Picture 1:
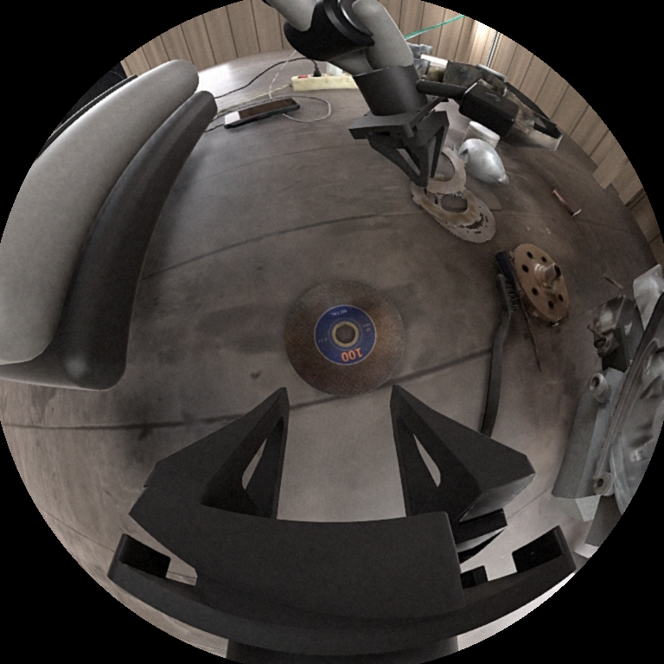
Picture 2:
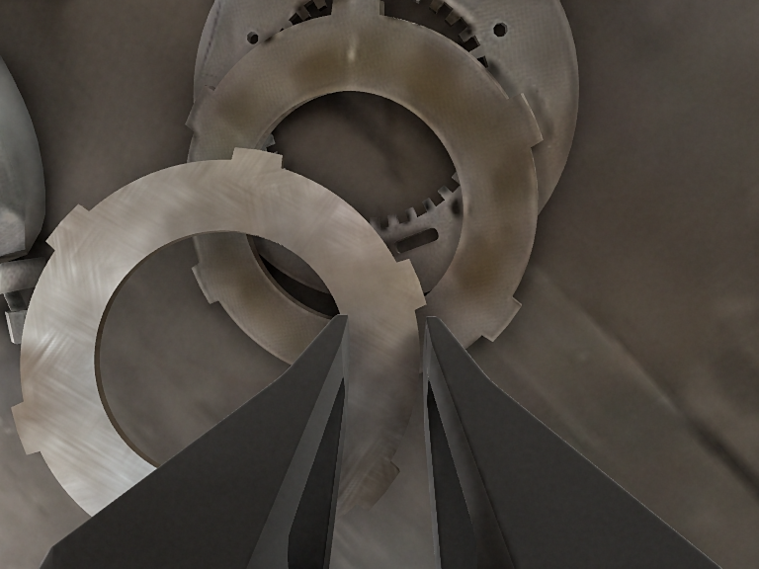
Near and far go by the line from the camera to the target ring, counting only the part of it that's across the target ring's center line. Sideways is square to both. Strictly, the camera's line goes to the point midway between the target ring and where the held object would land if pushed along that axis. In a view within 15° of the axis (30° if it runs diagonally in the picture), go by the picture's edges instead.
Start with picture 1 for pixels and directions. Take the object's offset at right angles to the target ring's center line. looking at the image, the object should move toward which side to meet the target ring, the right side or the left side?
the right side

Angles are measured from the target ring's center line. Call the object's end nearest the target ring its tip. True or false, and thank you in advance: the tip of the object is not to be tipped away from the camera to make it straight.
True

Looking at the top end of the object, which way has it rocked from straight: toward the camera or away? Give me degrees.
Toward the camera, 16°

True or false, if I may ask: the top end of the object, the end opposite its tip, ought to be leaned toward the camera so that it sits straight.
False

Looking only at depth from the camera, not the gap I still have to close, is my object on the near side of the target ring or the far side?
It's on the far side.

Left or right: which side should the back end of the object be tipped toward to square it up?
Left

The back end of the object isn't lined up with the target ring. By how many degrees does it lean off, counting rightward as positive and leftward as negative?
+13°

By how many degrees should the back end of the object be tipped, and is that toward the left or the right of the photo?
13°, toward the left.
